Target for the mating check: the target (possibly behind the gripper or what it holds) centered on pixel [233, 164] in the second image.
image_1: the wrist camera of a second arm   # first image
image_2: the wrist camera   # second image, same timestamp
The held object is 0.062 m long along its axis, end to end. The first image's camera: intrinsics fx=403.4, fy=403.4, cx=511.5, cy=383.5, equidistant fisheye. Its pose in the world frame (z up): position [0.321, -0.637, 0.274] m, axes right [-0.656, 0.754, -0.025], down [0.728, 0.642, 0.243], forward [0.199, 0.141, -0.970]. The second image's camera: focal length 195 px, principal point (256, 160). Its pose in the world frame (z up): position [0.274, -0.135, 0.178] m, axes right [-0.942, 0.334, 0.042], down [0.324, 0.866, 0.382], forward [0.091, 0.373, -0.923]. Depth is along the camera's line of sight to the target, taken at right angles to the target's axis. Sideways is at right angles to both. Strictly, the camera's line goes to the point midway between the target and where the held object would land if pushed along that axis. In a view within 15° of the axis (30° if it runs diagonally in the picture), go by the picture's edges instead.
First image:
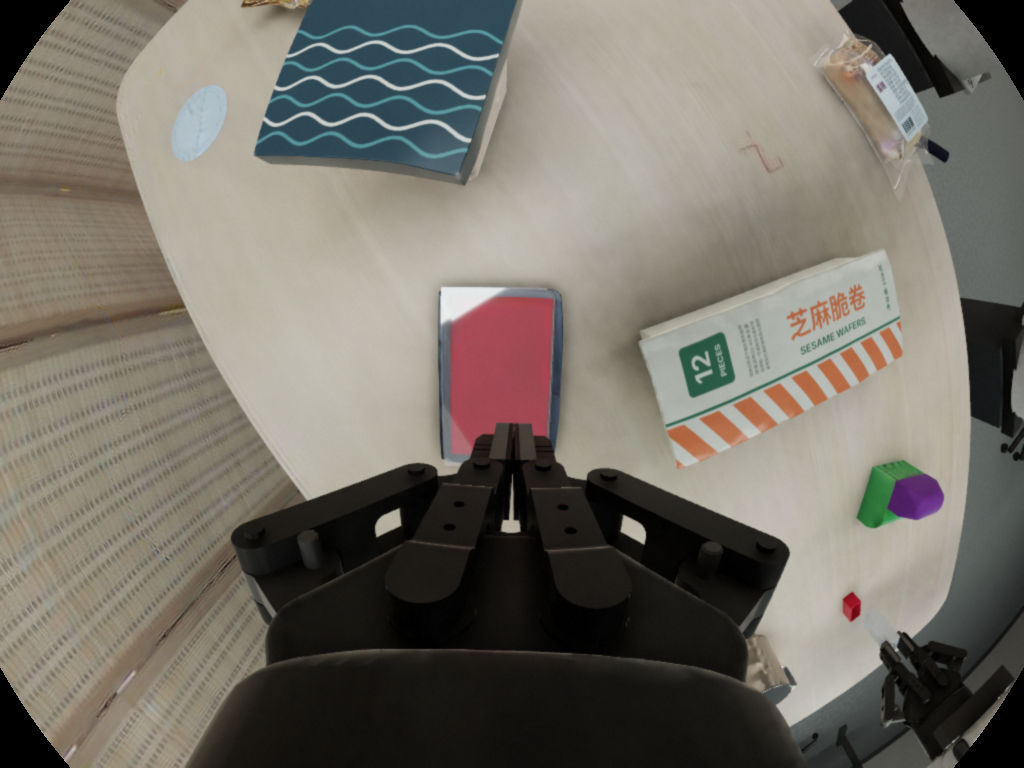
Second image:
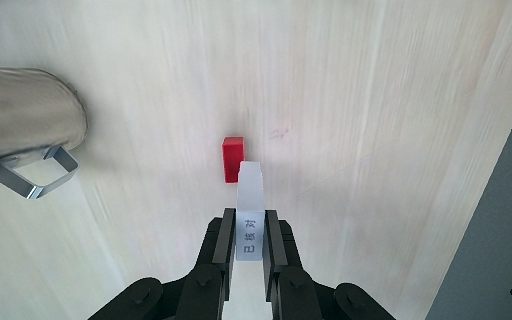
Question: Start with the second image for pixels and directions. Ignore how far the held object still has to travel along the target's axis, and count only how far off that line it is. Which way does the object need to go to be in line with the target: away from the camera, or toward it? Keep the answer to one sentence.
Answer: It needs to go toward the camera.
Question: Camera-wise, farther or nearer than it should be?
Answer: Farther
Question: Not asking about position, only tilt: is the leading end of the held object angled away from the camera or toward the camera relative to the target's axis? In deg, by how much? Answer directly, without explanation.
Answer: 0°
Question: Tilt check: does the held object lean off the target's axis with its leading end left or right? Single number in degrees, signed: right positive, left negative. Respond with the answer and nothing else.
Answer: +1
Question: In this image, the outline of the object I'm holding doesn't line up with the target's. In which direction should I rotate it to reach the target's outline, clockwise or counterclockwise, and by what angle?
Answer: Counterclockwise, 3°.
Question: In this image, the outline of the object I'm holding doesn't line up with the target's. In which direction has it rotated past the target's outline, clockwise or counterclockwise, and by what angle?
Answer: Clockwise, 3°.
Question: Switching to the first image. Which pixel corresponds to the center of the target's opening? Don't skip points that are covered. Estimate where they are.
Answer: (855, 611)
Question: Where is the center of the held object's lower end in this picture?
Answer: (869, 616)
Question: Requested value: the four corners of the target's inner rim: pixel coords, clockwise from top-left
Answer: (851, 608), (860, 601), (859, 615), (850, 621)
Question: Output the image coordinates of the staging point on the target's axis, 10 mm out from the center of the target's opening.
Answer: (859, 616)
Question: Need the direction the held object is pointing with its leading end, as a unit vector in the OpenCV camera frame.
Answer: [0.03, -0.25, 0.97]
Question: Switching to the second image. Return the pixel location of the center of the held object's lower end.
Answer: (249, 180)
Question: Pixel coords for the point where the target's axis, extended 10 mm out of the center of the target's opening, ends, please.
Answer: (233, 169)
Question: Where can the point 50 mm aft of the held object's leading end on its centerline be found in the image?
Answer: (249, 222)
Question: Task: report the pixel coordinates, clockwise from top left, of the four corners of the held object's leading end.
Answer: (240, 161), (259, 161), (257, 198), (240, 198)
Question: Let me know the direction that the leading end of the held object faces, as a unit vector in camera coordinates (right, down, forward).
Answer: [-0.03, -0.39, 0.92]
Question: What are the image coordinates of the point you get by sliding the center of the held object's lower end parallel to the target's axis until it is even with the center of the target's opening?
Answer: (249, 172)
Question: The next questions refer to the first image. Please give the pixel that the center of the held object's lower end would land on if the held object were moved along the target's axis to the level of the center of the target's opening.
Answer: (863, 609)
